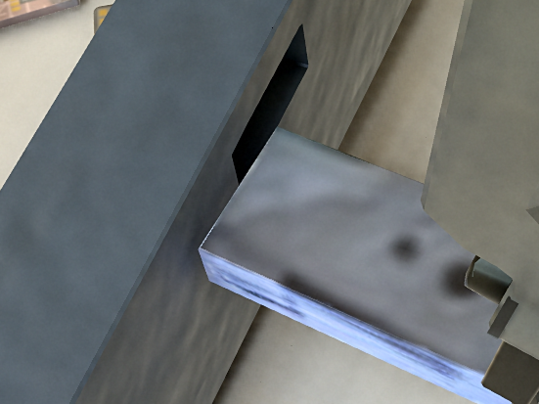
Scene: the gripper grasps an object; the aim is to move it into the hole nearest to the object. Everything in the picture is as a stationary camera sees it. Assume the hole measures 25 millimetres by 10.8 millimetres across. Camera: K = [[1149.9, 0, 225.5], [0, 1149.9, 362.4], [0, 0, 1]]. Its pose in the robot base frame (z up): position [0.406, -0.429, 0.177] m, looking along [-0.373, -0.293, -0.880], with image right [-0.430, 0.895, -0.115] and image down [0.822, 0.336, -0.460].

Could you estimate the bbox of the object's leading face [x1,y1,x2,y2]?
[193, 123, 285, 280]
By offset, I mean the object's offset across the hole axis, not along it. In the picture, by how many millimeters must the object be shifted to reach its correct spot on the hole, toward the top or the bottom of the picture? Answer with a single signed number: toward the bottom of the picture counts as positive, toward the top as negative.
-14.1 mm
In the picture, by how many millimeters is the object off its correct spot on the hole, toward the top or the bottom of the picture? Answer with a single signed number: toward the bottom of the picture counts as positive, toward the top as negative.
+14.1 mm
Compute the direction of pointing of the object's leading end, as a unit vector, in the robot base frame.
[-0.10, -0.99, -0.06]
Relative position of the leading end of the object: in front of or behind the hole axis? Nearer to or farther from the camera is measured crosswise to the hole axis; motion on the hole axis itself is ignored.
in front
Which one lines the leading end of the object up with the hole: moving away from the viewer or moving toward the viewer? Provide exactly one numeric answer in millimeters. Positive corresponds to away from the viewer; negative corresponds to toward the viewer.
6.9
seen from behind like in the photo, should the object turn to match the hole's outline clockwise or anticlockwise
anticlockwise
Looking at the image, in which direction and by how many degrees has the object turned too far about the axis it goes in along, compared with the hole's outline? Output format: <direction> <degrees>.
clockwise 2
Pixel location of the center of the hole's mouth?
(272, 107)
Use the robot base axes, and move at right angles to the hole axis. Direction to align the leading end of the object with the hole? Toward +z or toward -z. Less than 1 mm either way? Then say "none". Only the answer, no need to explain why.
+z
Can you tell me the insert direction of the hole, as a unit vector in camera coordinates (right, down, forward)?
[-0.90, -0.34, 0.29]
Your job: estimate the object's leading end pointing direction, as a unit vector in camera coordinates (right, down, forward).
[-0.84, -0.39, 0.38]
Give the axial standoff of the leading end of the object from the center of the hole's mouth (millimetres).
2.2
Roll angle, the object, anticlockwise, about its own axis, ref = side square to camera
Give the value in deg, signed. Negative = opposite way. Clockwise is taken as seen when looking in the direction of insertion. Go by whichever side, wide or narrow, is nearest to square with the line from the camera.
-28
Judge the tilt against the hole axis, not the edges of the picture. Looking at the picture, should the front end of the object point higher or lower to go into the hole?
lower
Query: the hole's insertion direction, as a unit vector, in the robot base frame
[0.00, -1.00, 0.00]
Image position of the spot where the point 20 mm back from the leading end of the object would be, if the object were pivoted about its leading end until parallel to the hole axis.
(371, 244)
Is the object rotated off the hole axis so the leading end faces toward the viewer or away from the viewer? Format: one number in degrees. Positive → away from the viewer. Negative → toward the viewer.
6
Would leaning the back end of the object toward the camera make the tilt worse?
Yes
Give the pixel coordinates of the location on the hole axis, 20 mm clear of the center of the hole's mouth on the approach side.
(399, 145)
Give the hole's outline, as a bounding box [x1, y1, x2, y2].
[231, 19, 308, 195]
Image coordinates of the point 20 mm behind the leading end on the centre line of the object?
(365, 250)
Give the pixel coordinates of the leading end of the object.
(241, 201)
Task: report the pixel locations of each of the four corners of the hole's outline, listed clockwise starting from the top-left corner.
(302, 19), (308, 66), (241, 195), (231, 154)
